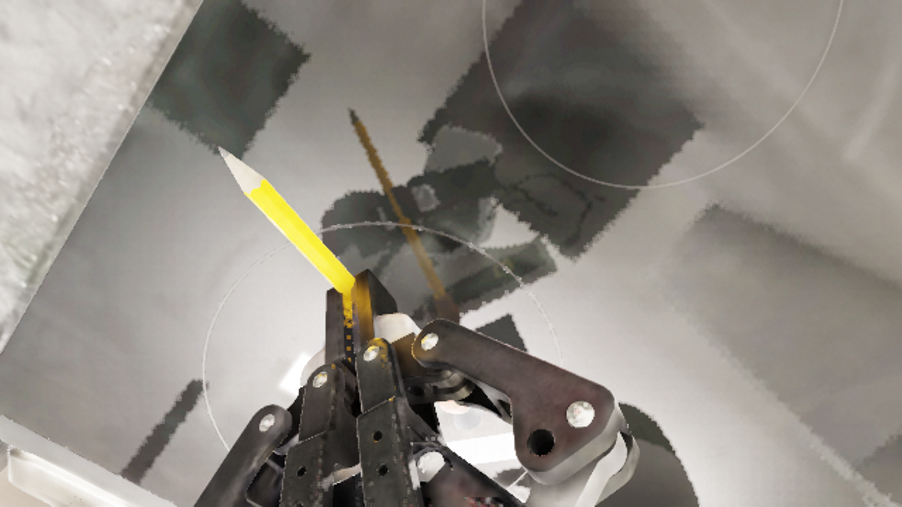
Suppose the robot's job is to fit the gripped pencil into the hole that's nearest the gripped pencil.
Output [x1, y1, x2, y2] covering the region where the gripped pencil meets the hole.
[390, 330, 540, 480]
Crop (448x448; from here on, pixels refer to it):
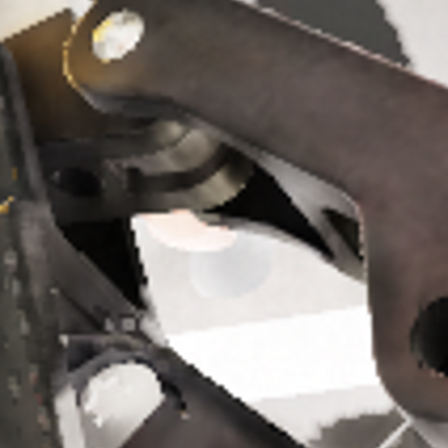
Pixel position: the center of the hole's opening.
(230, 259)
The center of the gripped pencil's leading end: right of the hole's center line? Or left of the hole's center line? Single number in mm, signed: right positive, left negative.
-1
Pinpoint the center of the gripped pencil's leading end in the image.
(213, 237)
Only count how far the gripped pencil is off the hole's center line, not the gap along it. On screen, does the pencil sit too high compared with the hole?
Yes
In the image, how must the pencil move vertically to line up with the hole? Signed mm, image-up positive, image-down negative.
-2 mm
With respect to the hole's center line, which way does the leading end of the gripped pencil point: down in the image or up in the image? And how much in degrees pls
Down, 7.6°
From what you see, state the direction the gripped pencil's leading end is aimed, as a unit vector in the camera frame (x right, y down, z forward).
[0.43, 0.64, 0.64]
